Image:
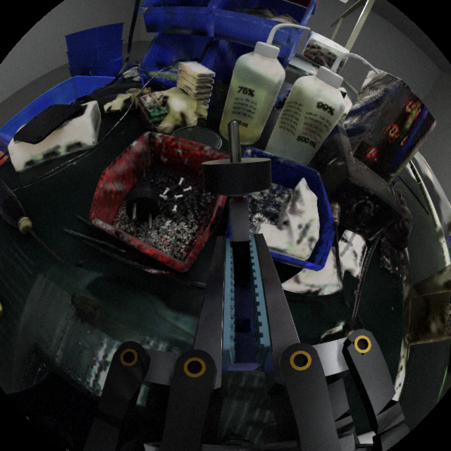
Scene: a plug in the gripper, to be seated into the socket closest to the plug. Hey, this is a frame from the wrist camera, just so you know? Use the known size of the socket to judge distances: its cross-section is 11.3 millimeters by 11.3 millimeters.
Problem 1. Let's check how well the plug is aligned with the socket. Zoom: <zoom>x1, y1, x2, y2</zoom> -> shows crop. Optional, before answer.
<zoom>180, 220, 280, 320</zoom>
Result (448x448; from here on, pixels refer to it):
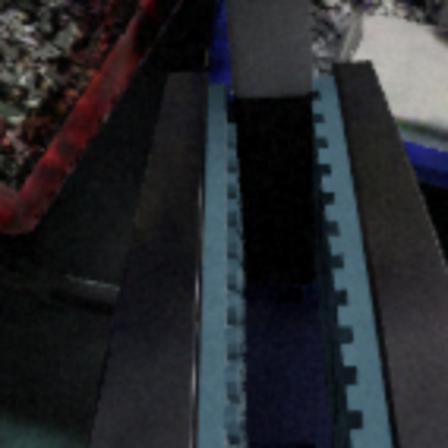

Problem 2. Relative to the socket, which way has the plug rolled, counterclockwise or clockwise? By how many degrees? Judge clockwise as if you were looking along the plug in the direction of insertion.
2° clockwise

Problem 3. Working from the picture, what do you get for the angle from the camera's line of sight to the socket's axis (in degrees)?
36

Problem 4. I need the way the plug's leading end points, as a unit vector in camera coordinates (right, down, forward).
[0.08, 0.91, 0.40]

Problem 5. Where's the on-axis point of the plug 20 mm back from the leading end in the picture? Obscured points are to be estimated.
[274, 140]

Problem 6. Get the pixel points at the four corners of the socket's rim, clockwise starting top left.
[237, 233], [315, 237], [320, 303], [237, 299]

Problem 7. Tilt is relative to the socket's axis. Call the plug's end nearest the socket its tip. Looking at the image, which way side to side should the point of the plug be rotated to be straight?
Left

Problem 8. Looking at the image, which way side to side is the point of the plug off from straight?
Right

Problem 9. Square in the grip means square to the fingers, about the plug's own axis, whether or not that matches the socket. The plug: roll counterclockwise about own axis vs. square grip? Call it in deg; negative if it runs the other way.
-2

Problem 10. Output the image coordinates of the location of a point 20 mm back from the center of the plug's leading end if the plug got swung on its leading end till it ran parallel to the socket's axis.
[303, 168]

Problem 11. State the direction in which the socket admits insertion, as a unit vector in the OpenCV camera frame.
[-0.07, 0.77, 0.63]

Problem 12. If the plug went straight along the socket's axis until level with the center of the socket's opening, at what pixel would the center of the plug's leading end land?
[276, 280]

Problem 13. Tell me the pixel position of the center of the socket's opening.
[277, 267]

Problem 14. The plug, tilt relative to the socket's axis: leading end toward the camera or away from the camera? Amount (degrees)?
13° toward

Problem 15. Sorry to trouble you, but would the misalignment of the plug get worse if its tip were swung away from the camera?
No

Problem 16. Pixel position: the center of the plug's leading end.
[279, 266]

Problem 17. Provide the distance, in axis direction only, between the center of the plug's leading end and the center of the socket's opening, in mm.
3.5

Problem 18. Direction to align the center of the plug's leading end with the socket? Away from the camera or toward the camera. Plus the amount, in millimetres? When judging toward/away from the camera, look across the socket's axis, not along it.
2.2 mm away

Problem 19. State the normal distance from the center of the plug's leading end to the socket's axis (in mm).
2.2
